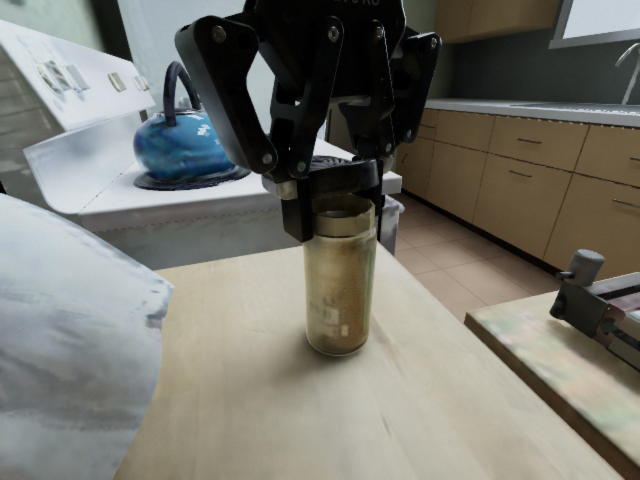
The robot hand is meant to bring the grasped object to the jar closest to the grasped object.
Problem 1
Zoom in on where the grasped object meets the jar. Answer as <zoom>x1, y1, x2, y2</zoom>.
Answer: <zoom>280, 130, 420, 270</zoom>
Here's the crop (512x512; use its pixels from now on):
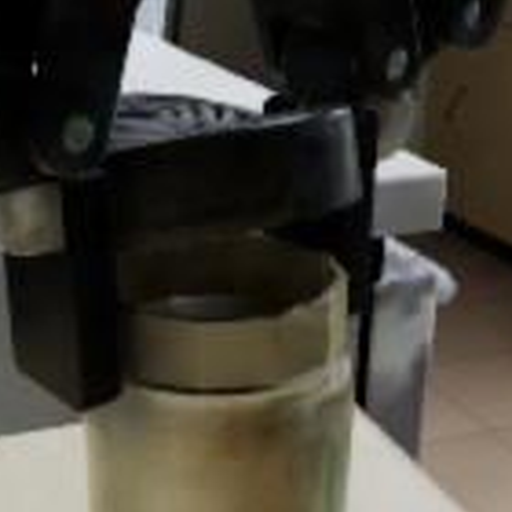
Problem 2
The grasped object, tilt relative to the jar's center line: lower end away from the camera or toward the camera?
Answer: Toward
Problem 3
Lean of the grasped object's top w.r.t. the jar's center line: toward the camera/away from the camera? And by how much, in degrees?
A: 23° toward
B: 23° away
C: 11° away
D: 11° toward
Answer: C
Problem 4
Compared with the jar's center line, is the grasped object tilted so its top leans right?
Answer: No
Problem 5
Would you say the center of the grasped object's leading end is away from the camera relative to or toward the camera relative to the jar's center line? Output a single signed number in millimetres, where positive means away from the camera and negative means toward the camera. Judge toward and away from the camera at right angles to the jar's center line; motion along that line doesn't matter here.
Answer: -0.8
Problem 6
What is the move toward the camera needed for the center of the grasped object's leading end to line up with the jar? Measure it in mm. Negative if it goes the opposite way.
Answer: -0.8
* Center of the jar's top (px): [216, 272]
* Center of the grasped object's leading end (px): [211, 227]
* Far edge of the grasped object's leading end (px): [216, 210]
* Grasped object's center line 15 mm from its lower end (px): [196, 133]
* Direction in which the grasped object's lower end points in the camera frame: [0.18, 0.95, 0.26]
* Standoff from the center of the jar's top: 8.0 mm
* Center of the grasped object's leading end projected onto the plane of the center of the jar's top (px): [211, 273]
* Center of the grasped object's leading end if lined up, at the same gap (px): [216, 225]
